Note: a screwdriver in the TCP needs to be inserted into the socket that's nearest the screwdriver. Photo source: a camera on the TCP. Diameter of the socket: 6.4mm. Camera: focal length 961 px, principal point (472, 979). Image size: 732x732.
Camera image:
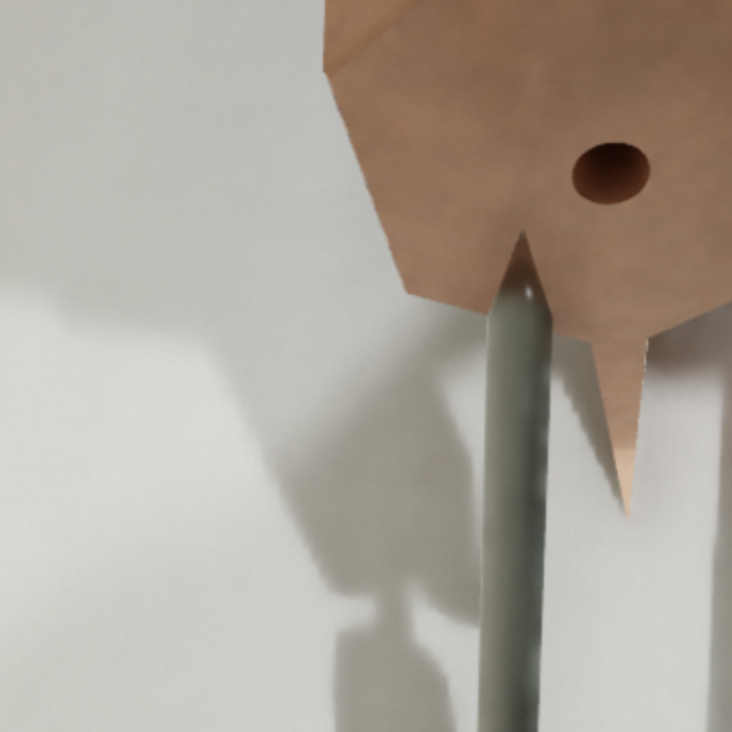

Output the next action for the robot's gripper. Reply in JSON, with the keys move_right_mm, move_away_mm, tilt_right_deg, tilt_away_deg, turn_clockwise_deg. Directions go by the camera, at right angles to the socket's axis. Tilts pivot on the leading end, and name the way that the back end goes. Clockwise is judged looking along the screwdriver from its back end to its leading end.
{"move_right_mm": 7.1, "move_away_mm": 0.3, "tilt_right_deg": 1, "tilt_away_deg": -9, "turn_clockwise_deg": 0}
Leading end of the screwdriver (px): (522, 227)
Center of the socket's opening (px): (610, 174)
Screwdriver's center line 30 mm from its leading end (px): (509, 607)
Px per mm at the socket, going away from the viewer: 9.8
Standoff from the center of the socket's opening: 4 mm
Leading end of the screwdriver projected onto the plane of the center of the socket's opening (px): (524, 174)
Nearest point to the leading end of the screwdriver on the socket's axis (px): (608, 227)
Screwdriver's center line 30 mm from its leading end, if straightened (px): (510, 592)
